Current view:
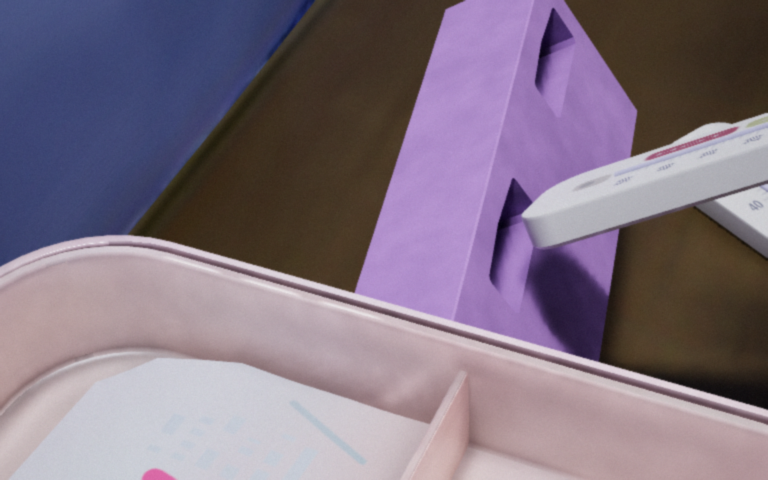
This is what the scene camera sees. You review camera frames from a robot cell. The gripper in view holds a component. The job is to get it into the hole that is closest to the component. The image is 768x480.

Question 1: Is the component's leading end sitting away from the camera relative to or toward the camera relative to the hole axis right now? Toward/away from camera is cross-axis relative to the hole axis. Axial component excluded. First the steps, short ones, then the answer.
Leading end at [537, 219], hole at [514, 242]
Gap along the axis ≈ 8.2 mm
Pushed straight in, it lands at [507, 229]
Its miss has a component of 2.3 px toward the camera
Scale that way ≈ 1.93 px/mm
Offset = 2.3 / 1.93 = 1.2 mm
Final answer: toward
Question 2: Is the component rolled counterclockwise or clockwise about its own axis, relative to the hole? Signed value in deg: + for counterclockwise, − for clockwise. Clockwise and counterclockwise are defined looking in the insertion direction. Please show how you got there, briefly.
Across its leading end, its midline runs from [530, 202] to [544, 236]
Matched to the hole, that would run from [528, 206] to [546, 232]
So it's rolled about 24° clockwise
Final answer: -24
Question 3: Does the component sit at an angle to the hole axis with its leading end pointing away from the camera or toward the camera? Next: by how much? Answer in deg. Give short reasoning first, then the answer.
Leading end at [537, 219]
50 mm back along its center line: [740, 155]
If it were straight, that would be at [737, 150]
The difference has a component of 1.2 px away from the camera
At about 1.48 px/mm, that's 1.2 / 1.48 = 0.8 mm
Its back end leans asin(0.8 / 50) = 1° that way, so its leading end points toward the camera
Final answer: toward, 1 degree
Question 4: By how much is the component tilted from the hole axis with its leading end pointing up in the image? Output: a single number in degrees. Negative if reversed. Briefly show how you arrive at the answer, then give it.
Leading end at [537, 219]
50 mm back along its center line: [740, 155]
If it were straight, that would be at [737, 150]
The difference has a component of 5.7 px down in the image
At about 4.67 px/mm, that's 5.7 / 4.67 = 1.2 mm
Its back end leans asin(1.2 / 50) = 1° that way, so its leading end points up in the image
Final answer: 1
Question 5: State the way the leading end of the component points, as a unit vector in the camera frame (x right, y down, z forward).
[-0.82, 0.27, 0.51]
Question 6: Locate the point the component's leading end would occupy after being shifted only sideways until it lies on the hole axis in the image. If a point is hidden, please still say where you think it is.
[544, 232]
